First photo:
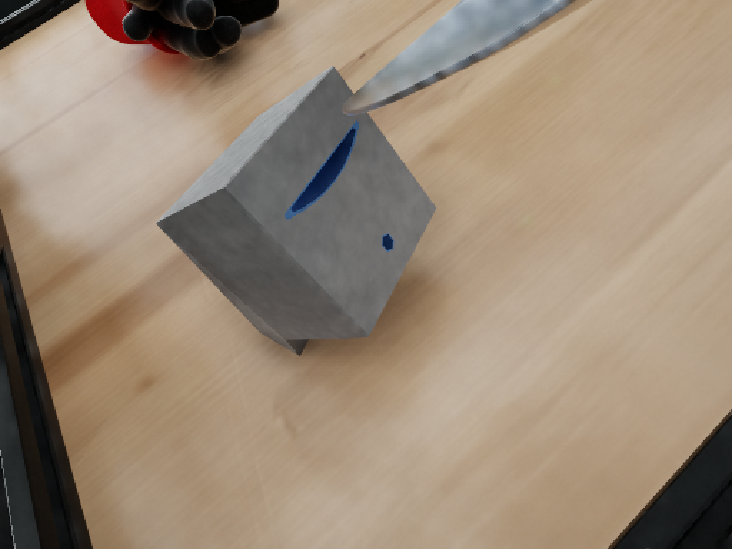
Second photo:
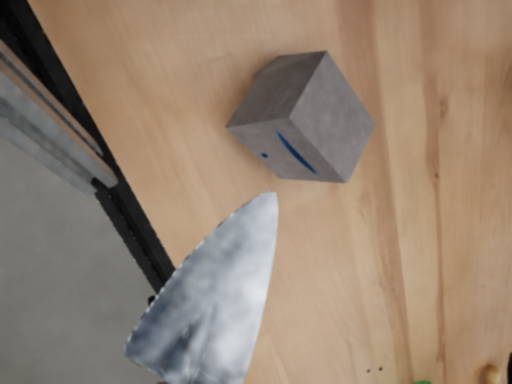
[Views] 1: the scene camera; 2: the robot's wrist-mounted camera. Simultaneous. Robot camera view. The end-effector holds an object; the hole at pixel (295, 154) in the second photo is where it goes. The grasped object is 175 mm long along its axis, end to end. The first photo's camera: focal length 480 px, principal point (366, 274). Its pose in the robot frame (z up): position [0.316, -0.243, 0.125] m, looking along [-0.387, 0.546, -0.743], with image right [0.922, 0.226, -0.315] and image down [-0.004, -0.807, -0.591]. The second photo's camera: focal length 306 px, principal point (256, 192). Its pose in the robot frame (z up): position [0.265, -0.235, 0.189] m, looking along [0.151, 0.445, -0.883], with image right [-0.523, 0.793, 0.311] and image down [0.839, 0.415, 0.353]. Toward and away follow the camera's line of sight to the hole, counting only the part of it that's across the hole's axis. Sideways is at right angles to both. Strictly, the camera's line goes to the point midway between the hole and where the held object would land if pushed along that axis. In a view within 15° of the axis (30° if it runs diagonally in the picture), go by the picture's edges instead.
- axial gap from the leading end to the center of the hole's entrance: 28.6 mm
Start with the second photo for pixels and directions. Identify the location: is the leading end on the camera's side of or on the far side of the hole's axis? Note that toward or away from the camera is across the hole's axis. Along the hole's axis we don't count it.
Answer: camera's side
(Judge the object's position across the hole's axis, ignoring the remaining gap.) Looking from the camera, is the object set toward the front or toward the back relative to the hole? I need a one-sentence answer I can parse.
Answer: It is set toward the front.
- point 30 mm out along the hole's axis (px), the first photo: (422, 132)
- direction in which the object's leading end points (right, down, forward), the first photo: [-0.65, 0.12, 0.75]
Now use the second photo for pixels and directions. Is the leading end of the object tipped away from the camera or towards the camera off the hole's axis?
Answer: away
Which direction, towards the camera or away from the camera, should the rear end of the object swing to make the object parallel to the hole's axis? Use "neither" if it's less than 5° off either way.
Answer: neither
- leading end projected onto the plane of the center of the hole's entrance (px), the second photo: (304, 137)
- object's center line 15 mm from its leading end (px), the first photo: (405, 68)
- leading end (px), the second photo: (274, 192)
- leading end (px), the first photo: (345, 105)
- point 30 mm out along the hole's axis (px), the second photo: (267, 206)
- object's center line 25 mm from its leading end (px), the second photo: (245, 246)
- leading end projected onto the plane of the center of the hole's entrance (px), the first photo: (260, 153)
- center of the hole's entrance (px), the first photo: (329, 172)
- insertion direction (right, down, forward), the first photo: [-0.68, 0.11, 0.72]
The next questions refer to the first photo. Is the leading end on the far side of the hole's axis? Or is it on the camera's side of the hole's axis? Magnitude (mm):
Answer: 16.3 mm to the camera's side
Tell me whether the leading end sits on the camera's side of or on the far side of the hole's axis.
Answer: camera's side
